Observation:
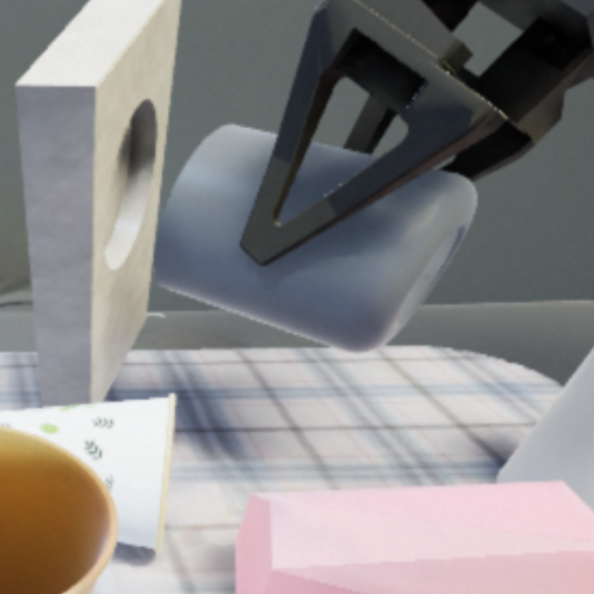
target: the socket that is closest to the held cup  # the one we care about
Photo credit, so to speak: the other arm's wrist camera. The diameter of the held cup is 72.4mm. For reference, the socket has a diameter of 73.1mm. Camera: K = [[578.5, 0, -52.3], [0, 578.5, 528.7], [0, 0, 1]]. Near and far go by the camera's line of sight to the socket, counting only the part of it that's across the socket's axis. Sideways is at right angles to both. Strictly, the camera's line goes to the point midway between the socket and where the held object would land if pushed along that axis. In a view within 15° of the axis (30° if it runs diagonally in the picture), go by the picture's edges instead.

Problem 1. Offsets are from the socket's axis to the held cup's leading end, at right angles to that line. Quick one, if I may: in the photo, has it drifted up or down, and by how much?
Down, 7.0 mm
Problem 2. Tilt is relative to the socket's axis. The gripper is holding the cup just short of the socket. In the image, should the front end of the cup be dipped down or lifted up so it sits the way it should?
down
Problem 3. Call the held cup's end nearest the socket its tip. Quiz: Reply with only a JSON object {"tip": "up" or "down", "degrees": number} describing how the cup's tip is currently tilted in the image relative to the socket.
{"tip": "up", "degrees": 8.3}
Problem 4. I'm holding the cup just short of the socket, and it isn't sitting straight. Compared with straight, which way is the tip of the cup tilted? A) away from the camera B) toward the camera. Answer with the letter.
A
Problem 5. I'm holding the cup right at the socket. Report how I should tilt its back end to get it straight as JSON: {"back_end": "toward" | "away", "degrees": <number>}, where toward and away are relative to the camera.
{"back_end": "away", "degrees": 15.8}
